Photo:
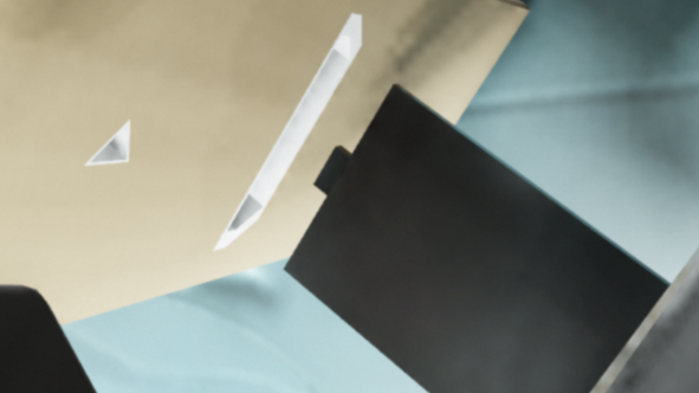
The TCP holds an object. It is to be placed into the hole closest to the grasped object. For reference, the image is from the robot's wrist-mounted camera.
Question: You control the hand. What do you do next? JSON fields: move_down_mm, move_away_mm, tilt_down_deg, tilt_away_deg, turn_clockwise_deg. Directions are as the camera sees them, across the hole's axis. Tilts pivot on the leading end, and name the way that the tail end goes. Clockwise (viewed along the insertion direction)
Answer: {"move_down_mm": -0.1, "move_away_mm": 0.0, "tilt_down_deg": 1, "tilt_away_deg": 0, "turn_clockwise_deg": 0}
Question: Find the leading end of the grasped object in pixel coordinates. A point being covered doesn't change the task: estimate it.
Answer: (327, 165)
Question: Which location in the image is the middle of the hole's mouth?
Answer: (293, 136)
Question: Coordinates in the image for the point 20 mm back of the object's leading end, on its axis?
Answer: (447, 259)
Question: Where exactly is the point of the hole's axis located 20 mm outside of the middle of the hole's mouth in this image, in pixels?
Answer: (409, 230)
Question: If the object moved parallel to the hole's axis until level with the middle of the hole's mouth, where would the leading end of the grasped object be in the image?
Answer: (293, 137)
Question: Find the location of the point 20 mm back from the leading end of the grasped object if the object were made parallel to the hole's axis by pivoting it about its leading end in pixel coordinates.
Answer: (445, 262)
